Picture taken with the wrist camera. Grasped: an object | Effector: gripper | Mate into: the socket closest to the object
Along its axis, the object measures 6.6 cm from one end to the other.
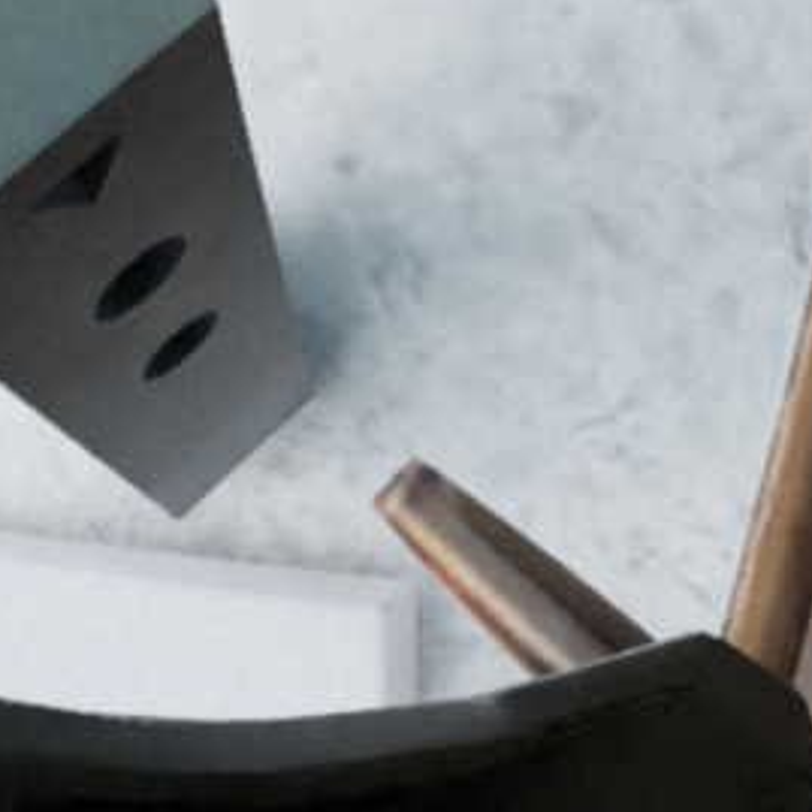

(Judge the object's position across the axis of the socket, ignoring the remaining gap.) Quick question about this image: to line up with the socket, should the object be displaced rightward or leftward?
It should be displaced leftward.
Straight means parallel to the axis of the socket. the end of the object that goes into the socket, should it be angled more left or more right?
right
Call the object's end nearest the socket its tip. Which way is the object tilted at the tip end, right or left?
Left
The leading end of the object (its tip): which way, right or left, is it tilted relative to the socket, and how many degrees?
Left, 4°
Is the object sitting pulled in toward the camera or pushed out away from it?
Pulled in toward the camera, 2.0 mm.
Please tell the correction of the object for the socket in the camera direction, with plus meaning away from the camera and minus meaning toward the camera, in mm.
+2.0 mm
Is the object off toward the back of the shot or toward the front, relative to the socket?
Toward the front
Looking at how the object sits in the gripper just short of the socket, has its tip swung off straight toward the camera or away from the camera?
Its tip has swung 7° toward the camera.
